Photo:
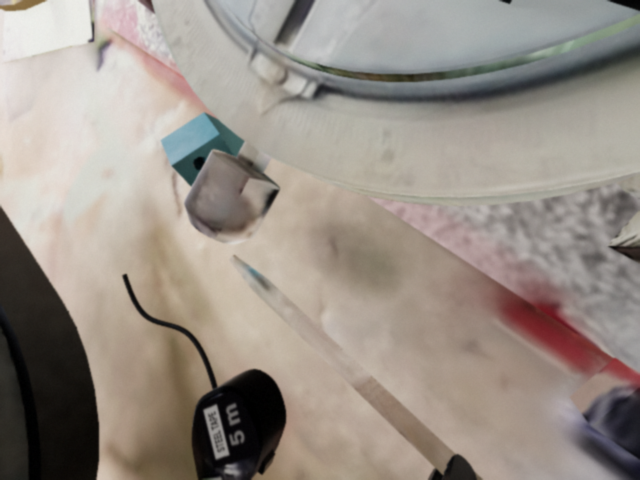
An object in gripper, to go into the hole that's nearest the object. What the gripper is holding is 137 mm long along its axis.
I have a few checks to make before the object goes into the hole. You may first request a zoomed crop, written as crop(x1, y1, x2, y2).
crop(70, 120, 310, 360)
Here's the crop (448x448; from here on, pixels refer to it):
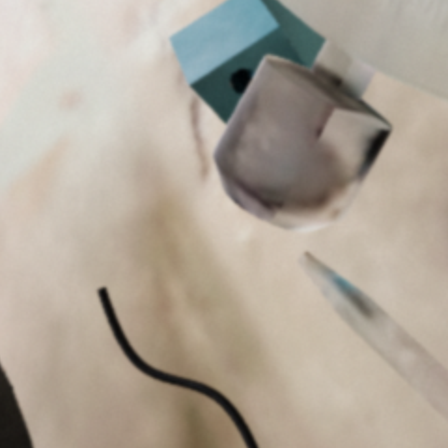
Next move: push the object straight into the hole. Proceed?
Not yet. Swing the object's tail end 17.0 degrees left and 14.1 degrees toward the camera, pivoting on its leading end. Move the object 8.2 mm right and 6.1 mm toward the camera. Then guide it straight in.
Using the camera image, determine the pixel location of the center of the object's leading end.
(303, 257)
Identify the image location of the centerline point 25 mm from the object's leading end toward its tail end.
(368, 319)
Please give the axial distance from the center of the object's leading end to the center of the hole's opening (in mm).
80.7
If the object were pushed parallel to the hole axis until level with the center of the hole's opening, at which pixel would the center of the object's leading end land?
(228, 105)
